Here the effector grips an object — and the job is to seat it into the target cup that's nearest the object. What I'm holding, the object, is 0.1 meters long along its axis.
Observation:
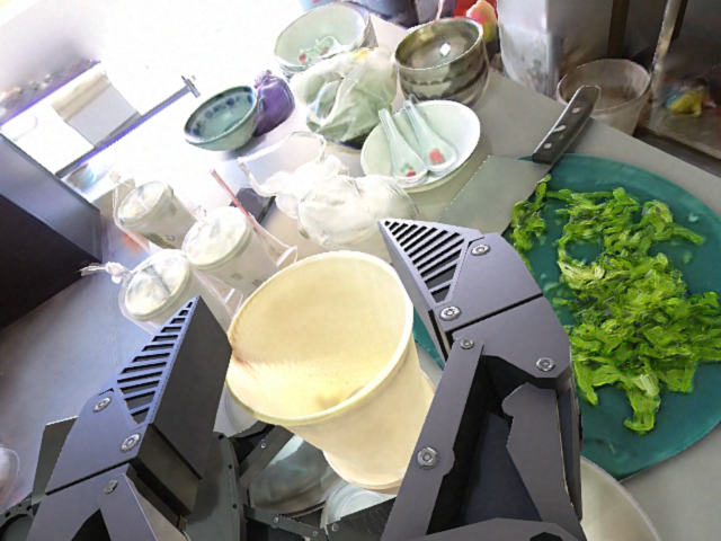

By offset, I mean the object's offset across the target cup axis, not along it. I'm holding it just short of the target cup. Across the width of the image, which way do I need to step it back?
To the left.
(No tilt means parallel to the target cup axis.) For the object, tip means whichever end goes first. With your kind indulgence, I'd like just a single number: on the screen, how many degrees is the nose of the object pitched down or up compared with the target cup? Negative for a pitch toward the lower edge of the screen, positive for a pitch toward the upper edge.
-9°
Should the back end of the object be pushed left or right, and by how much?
Left, 2°
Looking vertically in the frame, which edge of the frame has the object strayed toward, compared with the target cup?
The bottom edge
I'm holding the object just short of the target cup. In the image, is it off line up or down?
down
